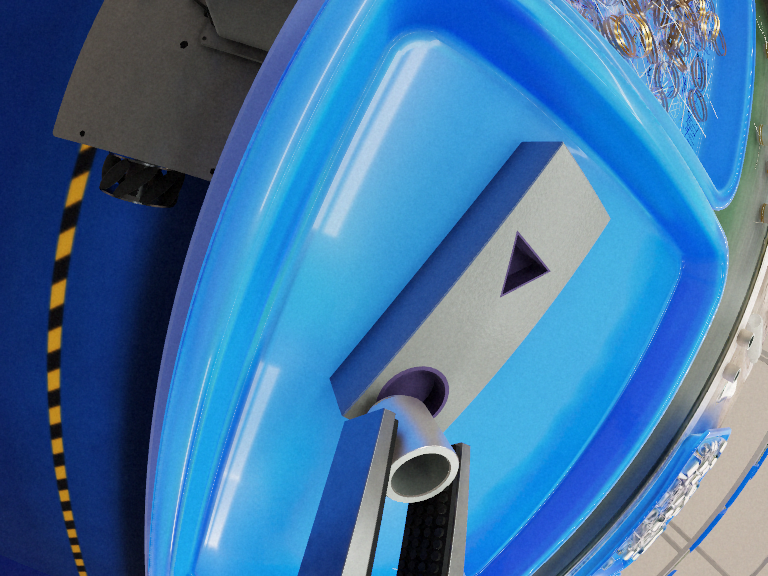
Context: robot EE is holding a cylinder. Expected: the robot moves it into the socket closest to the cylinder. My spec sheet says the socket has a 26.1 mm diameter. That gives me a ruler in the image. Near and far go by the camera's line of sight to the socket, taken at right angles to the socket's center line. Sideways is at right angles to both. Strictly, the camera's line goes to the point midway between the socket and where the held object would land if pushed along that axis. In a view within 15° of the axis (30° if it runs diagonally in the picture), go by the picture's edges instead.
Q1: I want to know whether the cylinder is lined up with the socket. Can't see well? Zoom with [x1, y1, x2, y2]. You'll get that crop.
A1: [270, 320, 480, 530]
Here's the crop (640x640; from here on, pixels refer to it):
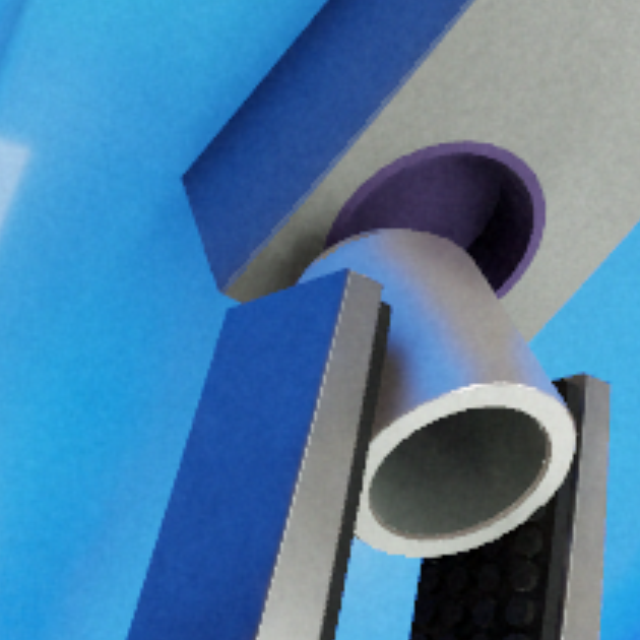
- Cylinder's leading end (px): (375, 299)
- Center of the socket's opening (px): (437, 244)
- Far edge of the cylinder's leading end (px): (409, 353)
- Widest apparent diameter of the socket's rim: 212 px
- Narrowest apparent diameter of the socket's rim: 155 px
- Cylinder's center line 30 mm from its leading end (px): (458, 470)
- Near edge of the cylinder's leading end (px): (338, 240)
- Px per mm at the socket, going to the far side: 6.0
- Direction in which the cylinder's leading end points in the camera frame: [-0.25, -0.29, 0.92]
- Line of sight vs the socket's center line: 42 degrees
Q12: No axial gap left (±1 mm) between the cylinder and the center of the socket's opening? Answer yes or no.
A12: No
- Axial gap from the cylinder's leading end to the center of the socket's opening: 3.8 mm
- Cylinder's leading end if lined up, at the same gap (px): (449, 261)
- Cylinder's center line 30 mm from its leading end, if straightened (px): (469, 474)
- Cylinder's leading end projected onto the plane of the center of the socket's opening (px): (365, 281)
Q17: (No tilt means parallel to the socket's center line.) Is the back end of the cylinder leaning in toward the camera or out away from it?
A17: toward
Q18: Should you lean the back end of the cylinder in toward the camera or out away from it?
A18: away
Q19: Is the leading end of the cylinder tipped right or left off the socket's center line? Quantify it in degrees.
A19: Right, 1 degree
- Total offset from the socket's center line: 9.9 mm
